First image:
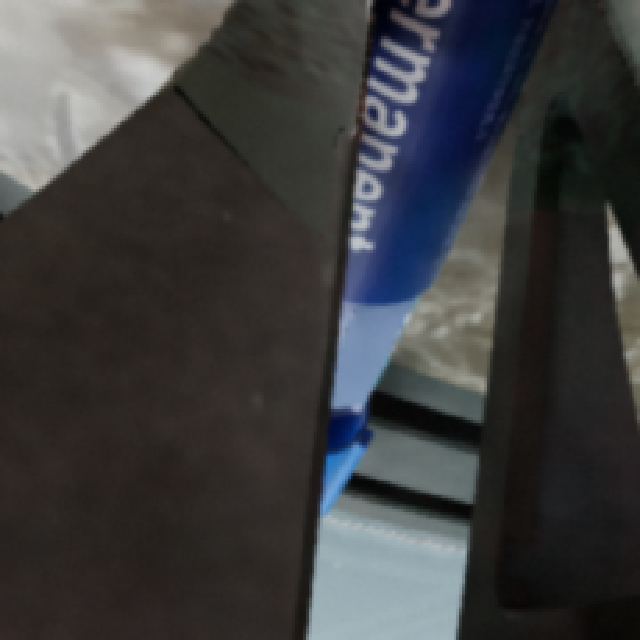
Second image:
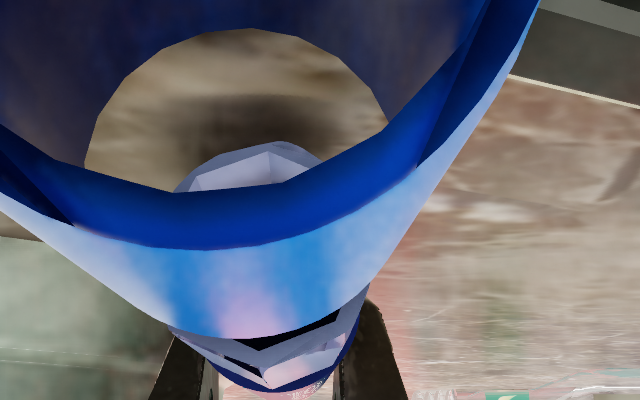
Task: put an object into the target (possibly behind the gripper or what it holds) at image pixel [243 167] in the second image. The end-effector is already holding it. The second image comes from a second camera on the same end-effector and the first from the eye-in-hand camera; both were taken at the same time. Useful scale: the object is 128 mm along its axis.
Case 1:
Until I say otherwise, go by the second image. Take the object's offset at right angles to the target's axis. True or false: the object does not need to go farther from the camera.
False
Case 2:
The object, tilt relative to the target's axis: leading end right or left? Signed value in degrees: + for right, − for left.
-1
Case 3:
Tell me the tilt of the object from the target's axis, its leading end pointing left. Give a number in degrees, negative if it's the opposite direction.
1
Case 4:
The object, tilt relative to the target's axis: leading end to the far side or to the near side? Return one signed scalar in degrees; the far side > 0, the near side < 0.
1
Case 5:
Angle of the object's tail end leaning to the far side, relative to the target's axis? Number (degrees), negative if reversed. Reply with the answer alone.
-1
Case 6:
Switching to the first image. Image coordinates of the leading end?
(312, 366)
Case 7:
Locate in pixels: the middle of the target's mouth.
(300, 398)
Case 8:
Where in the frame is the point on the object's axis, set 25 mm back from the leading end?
(355, 255)
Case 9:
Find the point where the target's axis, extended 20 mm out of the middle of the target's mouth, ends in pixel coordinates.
(333, 323)
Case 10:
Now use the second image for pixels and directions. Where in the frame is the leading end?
(262, 247)
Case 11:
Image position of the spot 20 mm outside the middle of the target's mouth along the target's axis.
(256, 241)
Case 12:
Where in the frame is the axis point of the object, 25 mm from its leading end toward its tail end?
(273, 300)
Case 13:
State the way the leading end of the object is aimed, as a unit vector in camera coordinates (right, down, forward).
[0.03, -0.30, -0.95]
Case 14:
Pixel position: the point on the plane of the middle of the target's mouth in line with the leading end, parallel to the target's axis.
(256, 203)
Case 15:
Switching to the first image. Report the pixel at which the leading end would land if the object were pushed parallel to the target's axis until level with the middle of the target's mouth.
(293, 409)
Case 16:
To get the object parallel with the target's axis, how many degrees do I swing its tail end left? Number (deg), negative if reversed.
-1
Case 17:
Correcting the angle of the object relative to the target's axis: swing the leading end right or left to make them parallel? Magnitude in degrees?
1° left
